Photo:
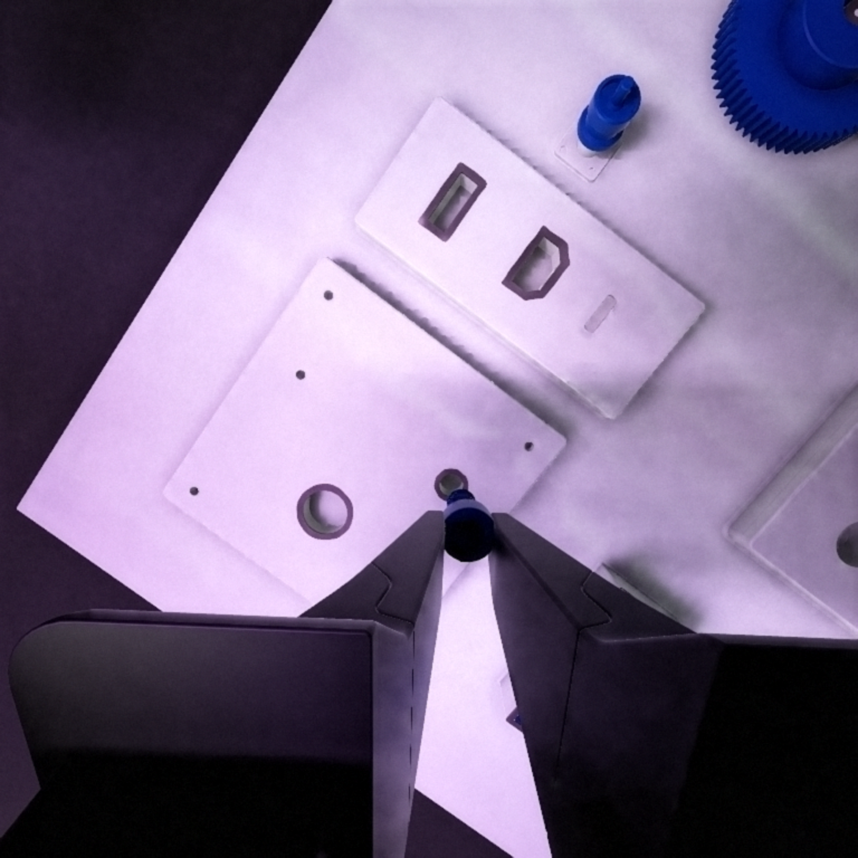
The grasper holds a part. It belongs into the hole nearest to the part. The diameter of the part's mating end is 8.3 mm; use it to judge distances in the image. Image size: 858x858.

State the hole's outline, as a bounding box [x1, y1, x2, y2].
[439, 474, 463, 497]
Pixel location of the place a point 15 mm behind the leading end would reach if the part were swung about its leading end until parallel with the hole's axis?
(463, 519)
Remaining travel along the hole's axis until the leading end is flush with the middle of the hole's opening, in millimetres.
Can't tell exactly when looking along the axis: probably 24 to 41 mm. A side view would help.
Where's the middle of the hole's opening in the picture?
(451, 485)
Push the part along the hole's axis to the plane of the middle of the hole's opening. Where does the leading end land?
(457, 474)
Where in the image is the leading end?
(461, 502)
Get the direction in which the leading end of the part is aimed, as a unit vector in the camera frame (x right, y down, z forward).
[0.01, -0.10, 1.00]
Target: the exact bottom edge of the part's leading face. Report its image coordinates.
(460, 516)
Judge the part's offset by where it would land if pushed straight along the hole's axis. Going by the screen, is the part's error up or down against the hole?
The error is up on the screen.
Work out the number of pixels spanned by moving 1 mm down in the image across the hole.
2.6
